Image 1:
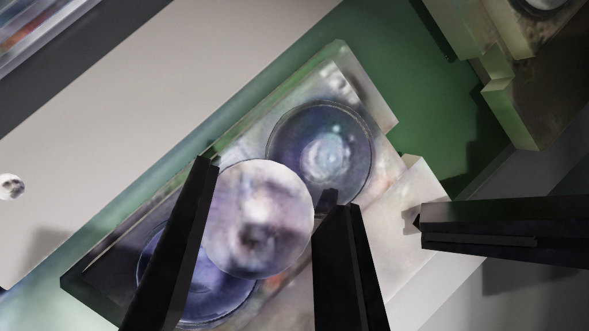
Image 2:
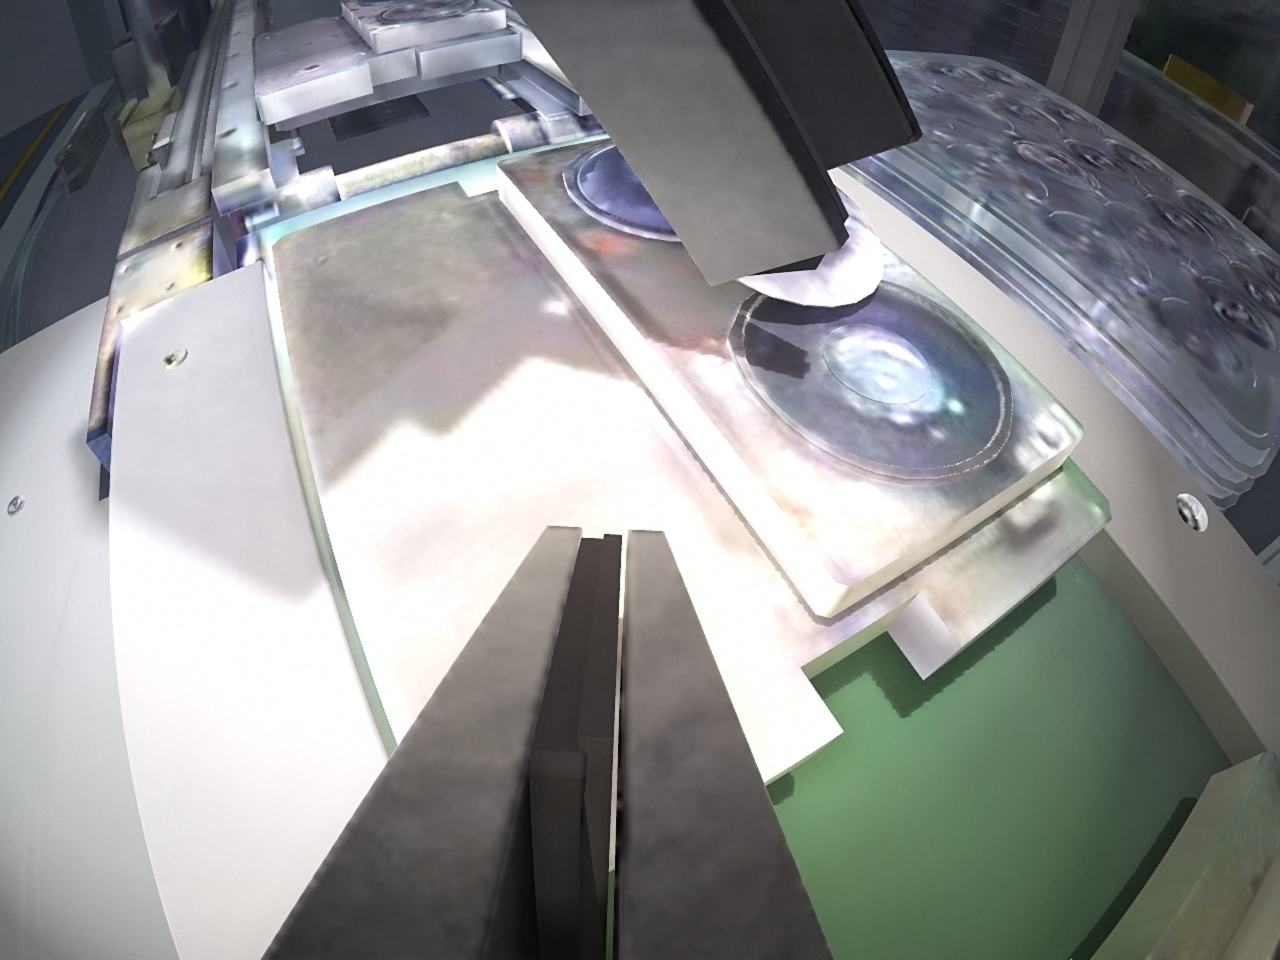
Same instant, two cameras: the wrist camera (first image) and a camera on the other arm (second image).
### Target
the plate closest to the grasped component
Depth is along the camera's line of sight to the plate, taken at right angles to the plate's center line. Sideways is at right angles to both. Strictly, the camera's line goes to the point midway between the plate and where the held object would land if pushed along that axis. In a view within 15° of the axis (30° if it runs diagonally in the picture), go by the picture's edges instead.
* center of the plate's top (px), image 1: [265, 216]
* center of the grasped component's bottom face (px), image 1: [260, 218]
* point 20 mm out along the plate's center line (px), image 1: [274, 236]
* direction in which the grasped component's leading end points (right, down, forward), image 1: [-0.37, 0.07, 0.93]
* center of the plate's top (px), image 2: [759, 256]
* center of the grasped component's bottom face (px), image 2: [778, 217]
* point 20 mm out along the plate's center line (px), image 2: [776, 164]
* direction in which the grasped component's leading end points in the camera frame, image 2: [-0.23, 0.44, 0.87]
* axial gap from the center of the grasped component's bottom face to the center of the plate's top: 7.7 mm
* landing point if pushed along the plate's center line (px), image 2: [771, 250]
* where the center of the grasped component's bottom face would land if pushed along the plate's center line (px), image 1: [257, 211]
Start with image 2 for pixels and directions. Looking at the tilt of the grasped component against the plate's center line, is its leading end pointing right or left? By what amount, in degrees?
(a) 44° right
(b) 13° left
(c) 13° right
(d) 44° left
b
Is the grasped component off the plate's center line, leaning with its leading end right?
no
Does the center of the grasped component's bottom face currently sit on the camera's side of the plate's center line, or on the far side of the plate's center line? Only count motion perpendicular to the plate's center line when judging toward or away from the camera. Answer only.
far side
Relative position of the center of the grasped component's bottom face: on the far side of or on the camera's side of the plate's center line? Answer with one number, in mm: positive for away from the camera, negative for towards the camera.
3.1
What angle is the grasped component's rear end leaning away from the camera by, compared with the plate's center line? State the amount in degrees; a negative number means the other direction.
-7
